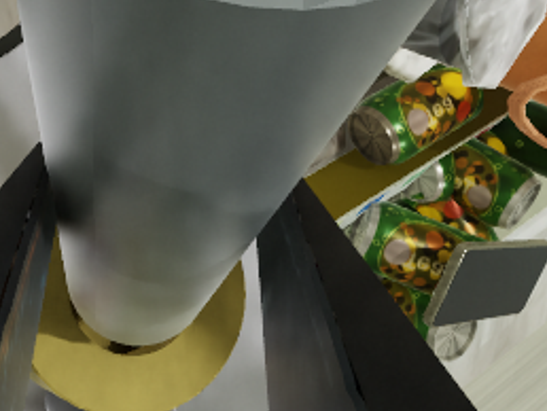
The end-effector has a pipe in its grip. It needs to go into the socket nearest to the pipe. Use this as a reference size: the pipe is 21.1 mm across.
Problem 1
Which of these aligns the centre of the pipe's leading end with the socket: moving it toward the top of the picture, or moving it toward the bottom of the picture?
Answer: Down
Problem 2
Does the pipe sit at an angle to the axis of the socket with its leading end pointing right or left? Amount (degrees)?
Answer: 10 degrees right
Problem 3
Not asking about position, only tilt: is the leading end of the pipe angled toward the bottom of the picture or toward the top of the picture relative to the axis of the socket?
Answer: Down
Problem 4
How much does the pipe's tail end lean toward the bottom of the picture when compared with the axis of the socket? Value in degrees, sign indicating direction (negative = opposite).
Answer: -7
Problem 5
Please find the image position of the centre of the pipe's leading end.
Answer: (139, 271)
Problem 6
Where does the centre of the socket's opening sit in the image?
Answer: (134, 286)
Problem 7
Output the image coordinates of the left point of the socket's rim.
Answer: (68, 284)
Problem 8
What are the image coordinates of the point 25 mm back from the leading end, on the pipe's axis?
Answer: (152, 217)
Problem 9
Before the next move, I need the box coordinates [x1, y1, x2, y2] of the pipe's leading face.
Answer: [67, 204, 209, 345]
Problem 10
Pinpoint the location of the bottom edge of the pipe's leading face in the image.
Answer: (138, 346)
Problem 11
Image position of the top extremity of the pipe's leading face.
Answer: (139, 204)
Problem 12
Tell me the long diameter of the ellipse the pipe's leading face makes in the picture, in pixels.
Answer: 142
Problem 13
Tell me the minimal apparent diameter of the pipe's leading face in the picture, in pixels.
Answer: 140
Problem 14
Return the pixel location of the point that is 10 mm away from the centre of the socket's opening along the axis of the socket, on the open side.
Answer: (148, 280)
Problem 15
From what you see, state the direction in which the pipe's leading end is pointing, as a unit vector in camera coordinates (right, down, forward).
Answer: [-0.11, 0.44, 0.89]
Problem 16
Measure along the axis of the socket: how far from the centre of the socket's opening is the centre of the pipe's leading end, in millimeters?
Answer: Hard to tell from nearly end-on: roughly 7 to 19 mm. A side view would settle it.
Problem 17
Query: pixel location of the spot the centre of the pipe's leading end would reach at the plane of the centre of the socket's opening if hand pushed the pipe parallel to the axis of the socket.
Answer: (121, 280)
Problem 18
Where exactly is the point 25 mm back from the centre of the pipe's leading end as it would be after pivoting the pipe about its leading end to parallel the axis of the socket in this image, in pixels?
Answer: (190, 247)
